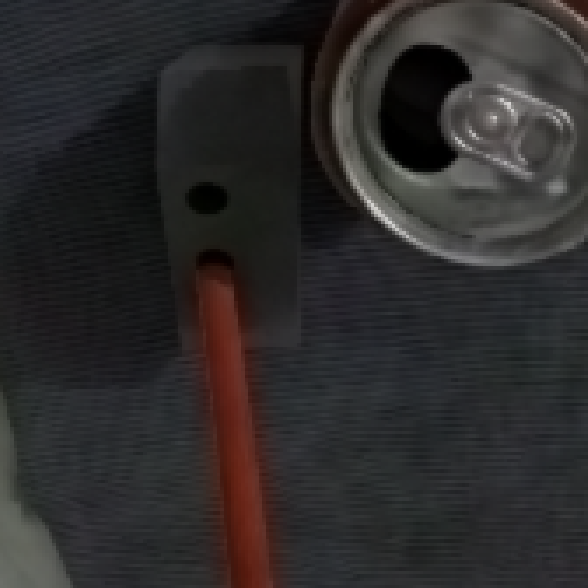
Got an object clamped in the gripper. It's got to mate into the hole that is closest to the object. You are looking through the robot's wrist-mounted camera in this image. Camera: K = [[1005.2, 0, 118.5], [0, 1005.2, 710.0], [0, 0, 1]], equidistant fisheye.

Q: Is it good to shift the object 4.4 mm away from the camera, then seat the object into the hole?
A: No. Swing the object's rear end 5° left, pivoting on its leading end. Then make that move, and push it straight in.
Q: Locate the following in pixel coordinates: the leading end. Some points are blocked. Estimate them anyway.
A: (213, 272)
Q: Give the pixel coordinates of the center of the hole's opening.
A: (214, 263)
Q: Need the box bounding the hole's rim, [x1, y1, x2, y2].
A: [194, 249, 234, 277]
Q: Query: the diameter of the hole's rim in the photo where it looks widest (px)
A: 40 px
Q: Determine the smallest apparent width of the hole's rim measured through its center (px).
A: 28 px
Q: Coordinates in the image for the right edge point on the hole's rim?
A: (234, 263)
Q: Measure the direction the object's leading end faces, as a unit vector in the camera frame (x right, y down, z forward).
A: [-0.03, -0.93, 0.37]
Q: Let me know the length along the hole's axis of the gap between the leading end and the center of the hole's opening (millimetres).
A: 7.9 mm
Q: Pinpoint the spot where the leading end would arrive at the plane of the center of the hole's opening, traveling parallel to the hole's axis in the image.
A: (213, 250)
